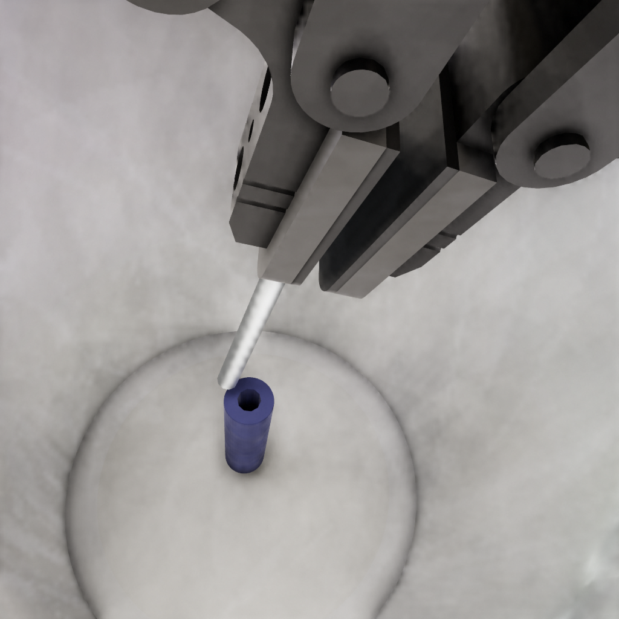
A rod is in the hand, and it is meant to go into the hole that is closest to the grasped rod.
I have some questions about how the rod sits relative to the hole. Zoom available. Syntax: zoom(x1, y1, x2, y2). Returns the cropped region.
zoom(150, 320, 290, 460)
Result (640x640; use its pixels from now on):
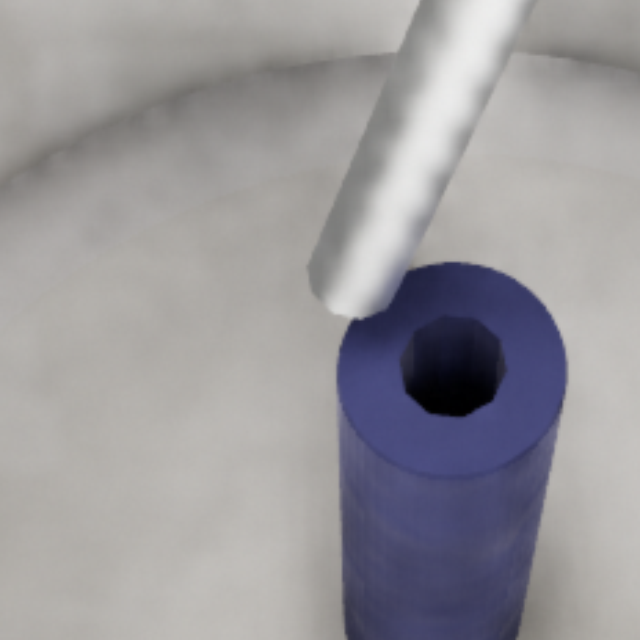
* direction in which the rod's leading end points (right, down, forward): [-0.35, 0.63, 0.69]
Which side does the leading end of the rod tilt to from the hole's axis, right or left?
left
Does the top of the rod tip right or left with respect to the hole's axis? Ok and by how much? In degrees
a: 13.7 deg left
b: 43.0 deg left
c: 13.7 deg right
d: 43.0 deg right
c
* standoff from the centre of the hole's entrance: 3.0 mm
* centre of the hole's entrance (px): [453, 365]
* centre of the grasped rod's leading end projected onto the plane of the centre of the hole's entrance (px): [353, 297]
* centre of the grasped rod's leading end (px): [353, 276]
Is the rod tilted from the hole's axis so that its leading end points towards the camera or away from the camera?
towards
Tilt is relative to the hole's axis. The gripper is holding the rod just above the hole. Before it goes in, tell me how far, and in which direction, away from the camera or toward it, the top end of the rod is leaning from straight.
8.7 degrees, away from the camera
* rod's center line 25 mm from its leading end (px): [466, 29]
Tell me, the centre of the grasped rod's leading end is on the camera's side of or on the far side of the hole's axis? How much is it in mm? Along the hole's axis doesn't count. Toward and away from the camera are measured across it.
far side, 4.5 mm
